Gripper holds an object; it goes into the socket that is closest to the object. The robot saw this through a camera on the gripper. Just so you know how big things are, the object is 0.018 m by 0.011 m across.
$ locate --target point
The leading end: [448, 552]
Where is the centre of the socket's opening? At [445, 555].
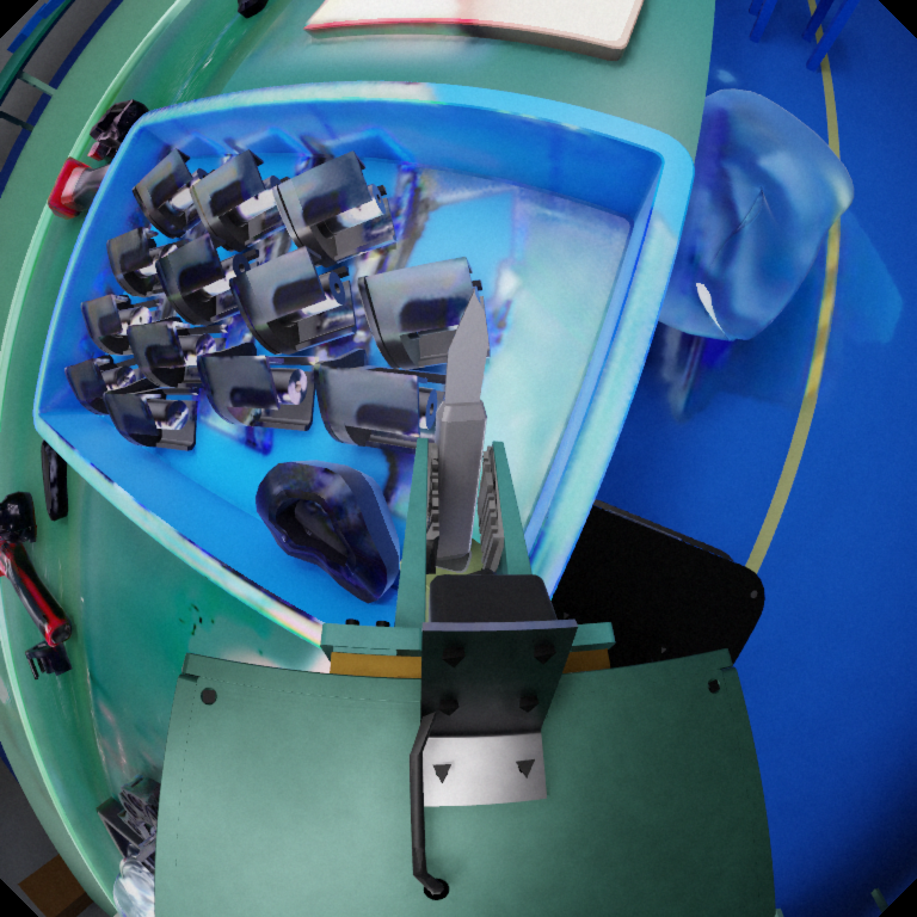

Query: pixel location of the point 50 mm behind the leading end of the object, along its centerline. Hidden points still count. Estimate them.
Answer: [457, 462]
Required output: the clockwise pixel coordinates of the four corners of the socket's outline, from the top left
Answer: [427, 539], [471, 550], [463, 572], [417, 561]
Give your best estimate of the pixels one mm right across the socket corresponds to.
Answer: 2.1
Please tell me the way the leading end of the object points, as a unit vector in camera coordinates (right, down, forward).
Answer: [-0.08, 0.84, 0.54]
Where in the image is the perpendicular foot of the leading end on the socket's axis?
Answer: [445, 551]
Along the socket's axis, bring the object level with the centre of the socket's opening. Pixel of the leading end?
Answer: [448, 557]
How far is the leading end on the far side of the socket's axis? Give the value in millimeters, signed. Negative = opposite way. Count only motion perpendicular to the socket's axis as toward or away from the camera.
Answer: -0.7
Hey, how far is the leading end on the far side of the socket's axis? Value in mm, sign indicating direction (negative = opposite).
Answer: -0.7
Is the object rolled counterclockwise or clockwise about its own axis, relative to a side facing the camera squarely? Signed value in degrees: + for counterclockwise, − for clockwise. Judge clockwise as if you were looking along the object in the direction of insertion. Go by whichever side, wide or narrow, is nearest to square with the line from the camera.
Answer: 20
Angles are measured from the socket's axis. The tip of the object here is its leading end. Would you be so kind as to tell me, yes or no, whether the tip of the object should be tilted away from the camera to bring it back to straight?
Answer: Yes
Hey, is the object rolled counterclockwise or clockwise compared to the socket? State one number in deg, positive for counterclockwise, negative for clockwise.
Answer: 32
